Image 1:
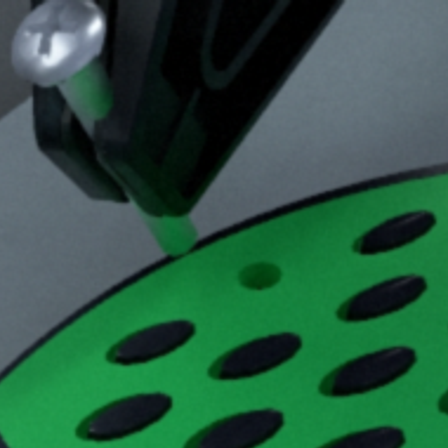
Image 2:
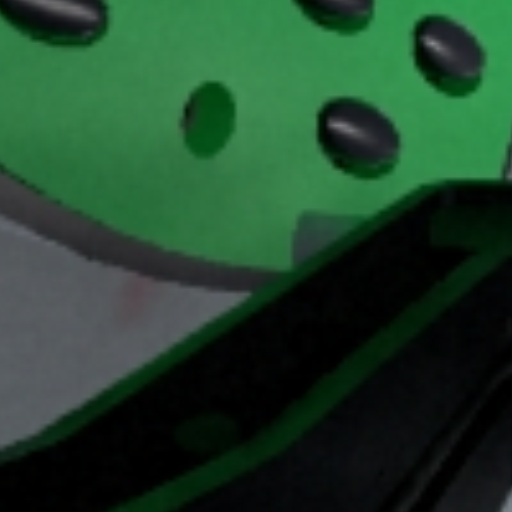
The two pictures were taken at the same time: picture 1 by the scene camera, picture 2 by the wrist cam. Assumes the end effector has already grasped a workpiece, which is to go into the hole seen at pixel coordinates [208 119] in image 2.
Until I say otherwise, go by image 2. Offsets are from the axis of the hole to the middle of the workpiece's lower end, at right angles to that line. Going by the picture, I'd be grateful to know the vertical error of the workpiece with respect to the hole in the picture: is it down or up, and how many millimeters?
Down, 5.5 mm
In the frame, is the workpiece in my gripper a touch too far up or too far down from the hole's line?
down
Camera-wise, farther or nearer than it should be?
Farther
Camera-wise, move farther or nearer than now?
Nearer
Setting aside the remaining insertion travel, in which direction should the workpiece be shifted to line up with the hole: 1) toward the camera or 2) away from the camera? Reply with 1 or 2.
1
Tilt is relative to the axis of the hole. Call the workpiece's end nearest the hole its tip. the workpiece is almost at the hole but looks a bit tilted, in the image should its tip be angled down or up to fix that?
its tip should be angled up.
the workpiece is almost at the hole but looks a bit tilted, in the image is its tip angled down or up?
its tip is angled down.
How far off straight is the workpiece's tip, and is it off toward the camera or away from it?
23°, toward the camera
